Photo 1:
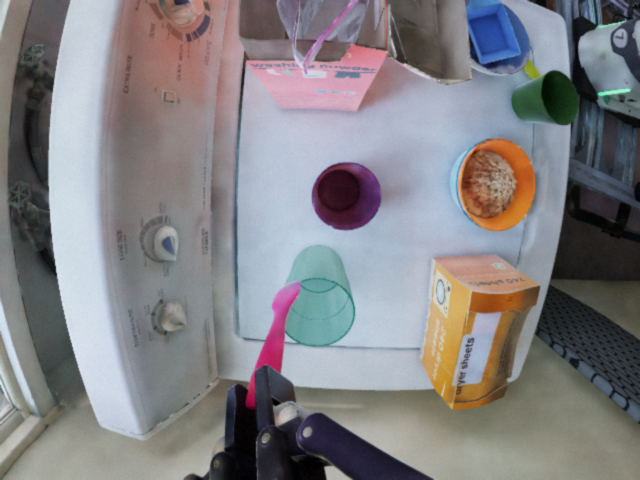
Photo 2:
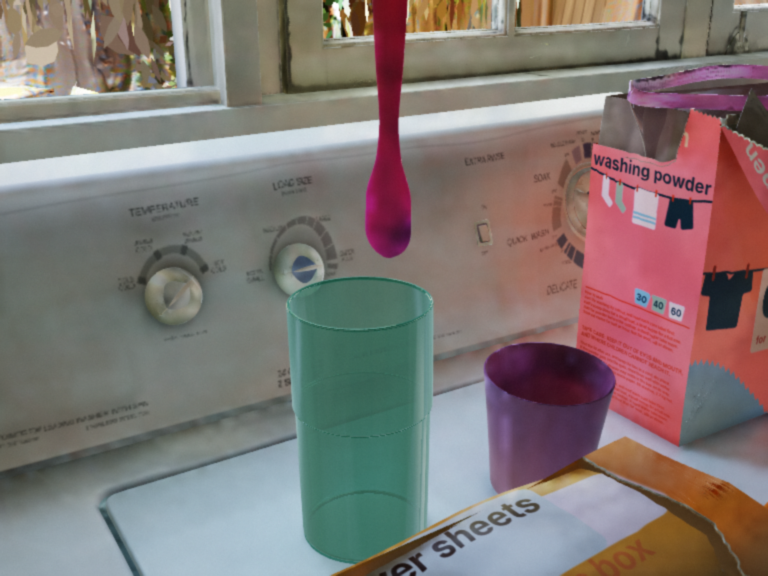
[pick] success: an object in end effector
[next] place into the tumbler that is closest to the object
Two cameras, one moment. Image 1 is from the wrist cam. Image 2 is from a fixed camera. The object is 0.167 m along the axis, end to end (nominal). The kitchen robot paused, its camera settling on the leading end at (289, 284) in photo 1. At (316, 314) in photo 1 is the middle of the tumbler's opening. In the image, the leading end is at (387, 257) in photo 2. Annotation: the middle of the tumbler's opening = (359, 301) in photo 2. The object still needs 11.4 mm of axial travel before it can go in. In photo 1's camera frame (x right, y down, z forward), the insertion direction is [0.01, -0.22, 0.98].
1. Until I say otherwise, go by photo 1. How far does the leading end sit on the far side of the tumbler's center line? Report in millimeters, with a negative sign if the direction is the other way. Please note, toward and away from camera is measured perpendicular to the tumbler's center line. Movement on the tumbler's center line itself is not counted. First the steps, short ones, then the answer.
Photo 1: leading end at (289, 284), tumbler at (316, 314)
Photo 2: leading end at (387, 257), tumbler at (359, 301)
Let g be the gap along the axis, d the offset away from photo 1's camera, and s the offset to the right in photo 1
s ≈ -30.1 mm
In photo 1 it looks -25.6 mm out along the axis: 0.43 g + 0.9 d + 0.1 s = -25.6
In photo 2 it looks 25.0 mm out along the axis: 0.93 g - 0.14 d - 0.33 s = 25.0
Solving: g = 11.6 mm, d = -30.6 mm
Answer: -30.6

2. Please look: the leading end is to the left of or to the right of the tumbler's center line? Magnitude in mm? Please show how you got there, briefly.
Leading end at (289, 284), tumbler at (316, 314)
Gap along the axis ≈ 11.4 mm
Pushed straight in, it lands at (290, 280)
Its miss has a component of 30.9 px to the left
Scale that way ≈ 1.03 px/mm
Offset = 30.9 / 1.03 = 30.0 mm
Answer: left, 30.0 mm

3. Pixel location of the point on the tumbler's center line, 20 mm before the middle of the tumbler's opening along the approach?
(315, 323)

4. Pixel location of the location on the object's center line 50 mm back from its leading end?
(283, 306)

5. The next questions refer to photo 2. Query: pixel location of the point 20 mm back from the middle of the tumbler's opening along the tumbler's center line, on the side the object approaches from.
(359, 265)

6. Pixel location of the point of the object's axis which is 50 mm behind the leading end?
(388, 170)

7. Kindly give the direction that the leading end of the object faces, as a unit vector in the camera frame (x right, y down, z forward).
[0.00, 0.94, 0.35]

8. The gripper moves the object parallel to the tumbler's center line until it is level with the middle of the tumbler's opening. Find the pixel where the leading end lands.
(387, 276)

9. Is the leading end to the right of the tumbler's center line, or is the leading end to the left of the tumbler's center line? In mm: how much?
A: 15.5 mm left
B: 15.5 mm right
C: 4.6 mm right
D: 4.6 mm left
B

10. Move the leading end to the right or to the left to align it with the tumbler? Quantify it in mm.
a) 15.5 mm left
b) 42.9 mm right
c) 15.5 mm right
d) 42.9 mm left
a
